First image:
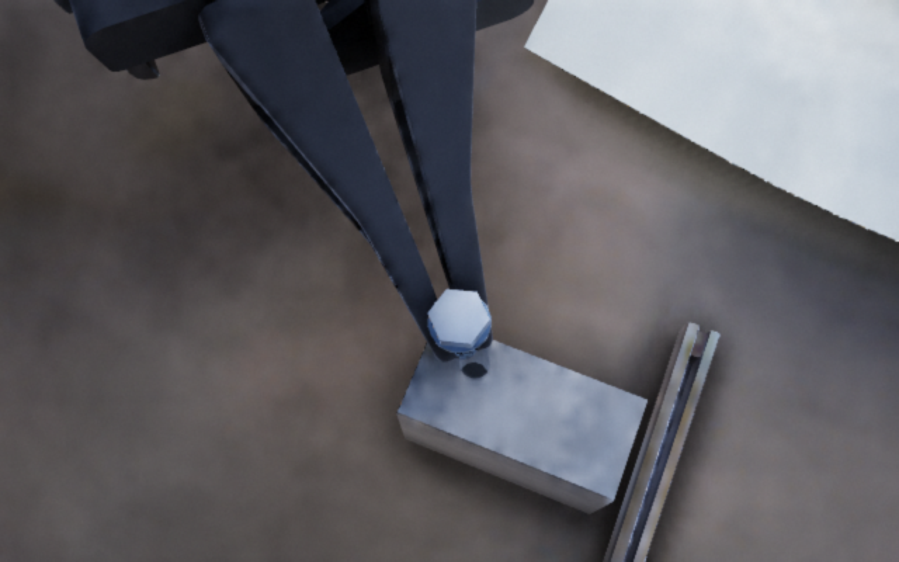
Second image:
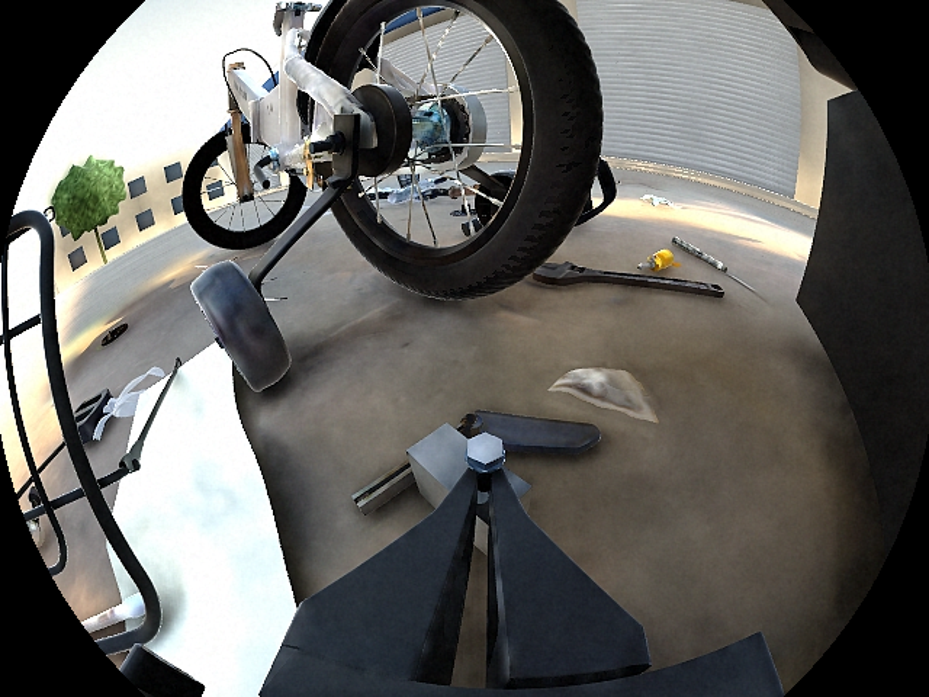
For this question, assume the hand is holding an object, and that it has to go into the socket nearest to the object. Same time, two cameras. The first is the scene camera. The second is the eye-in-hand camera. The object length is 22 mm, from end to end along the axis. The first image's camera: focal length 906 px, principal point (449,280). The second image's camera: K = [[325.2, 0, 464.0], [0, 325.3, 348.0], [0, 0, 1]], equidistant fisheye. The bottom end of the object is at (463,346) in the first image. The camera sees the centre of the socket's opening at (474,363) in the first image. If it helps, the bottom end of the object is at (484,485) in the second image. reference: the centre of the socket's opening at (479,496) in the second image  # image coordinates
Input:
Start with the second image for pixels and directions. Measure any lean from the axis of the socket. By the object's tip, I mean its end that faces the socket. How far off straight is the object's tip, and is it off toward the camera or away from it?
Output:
2°, away from the camera

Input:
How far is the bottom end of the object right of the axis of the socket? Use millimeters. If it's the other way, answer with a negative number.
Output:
1.9

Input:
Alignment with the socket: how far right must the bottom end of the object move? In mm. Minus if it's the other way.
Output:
-1.9

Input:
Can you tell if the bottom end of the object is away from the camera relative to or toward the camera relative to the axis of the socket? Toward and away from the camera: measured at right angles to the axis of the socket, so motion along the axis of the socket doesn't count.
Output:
toward

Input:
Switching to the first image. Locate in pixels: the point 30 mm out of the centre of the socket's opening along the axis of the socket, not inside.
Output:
(477,325)

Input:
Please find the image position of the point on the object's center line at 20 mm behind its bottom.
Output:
(459,318)

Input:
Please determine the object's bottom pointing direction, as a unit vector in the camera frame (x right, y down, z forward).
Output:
[0.05, 0.33, 0.94]

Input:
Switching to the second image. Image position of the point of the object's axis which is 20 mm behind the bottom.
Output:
(485,450)

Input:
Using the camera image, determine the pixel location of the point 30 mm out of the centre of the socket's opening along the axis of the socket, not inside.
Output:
(475,446)

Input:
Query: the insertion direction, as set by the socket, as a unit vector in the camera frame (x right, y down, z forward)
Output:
[0.07, 0.82, 0.56]

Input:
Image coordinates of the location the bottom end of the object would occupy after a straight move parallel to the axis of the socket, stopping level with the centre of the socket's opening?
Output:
(484,500)

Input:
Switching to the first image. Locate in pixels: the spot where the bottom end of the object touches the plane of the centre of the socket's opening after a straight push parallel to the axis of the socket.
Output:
(462,359)

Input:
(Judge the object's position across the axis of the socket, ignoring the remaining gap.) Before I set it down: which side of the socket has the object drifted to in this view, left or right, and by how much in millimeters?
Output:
Left, 2.6 millimeters

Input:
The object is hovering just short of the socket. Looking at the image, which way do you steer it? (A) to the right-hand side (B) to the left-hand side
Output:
A

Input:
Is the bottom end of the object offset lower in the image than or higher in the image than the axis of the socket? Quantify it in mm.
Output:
higher, 1.0 mm

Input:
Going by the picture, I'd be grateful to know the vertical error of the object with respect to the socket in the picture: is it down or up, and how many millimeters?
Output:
Up, 1.0 mm
